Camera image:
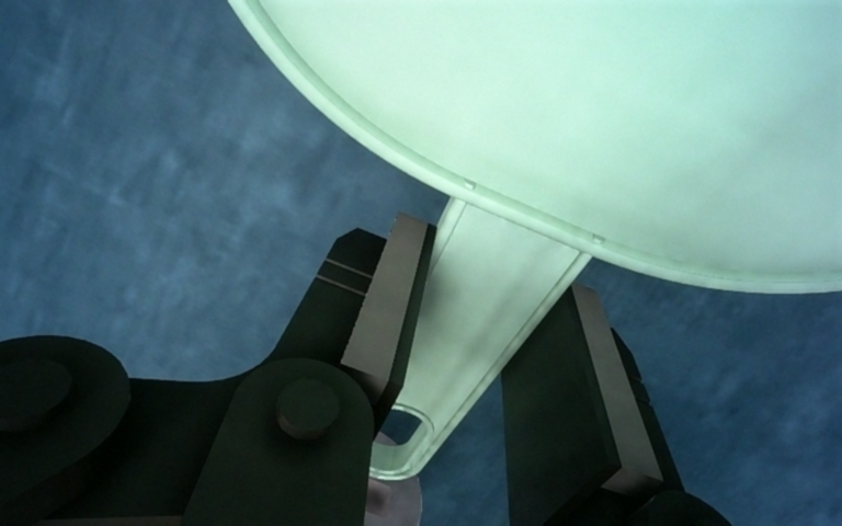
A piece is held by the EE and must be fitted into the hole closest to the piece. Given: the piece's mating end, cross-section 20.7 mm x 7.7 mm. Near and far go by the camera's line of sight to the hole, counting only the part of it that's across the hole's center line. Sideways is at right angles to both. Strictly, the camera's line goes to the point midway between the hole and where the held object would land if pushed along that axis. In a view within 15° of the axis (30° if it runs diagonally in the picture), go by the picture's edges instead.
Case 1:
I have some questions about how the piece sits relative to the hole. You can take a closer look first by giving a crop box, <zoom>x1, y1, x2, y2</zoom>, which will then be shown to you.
<zoom>240, 206, 560, 526</zoom>
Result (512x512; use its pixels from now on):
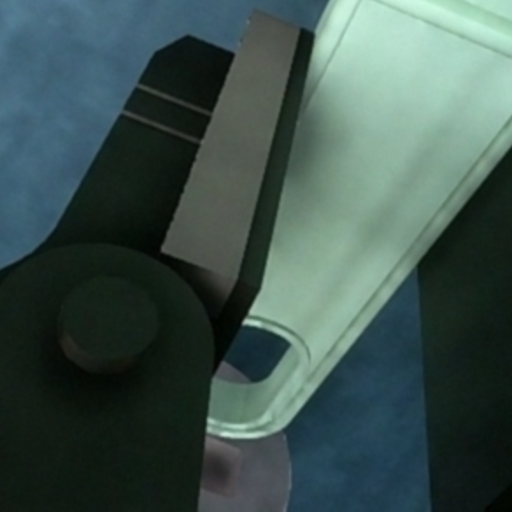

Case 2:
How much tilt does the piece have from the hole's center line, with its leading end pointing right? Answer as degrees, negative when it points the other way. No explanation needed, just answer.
-1

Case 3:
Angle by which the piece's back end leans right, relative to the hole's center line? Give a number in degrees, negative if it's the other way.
1

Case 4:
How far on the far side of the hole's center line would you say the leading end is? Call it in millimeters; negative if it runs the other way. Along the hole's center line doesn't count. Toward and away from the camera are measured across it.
-3.4

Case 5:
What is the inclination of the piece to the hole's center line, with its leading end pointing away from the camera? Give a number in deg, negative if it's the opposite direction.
0

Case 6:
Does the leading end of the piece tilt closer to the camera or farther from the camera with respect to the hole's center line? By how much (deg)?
0°

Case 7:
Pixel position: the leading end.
(208, 410)

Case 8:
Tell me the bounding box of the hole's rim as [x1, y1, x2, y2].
[110, 407, 244, 500]

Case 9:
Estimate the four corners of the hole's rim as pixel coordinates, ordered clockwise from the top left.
(128, 407), (244, 449), (233, 500), (110, 456)

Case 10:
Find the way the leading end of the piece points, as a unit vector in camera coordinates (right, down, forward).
[-0.36, 0.73, 0.58]

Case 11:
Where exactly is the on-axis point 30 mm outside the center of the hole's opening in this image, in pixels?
(234, 358)

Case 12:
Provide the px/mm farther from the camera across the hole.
5.6

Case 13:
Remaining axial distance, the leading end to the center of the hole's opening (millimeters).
20.5 mm

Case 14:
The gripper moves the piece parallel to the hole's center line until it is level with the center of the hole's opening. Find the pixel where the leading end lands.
(172, 471)

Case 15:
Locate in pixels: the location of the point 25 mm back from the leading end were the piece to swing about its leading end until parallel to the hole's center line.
(263, 317)
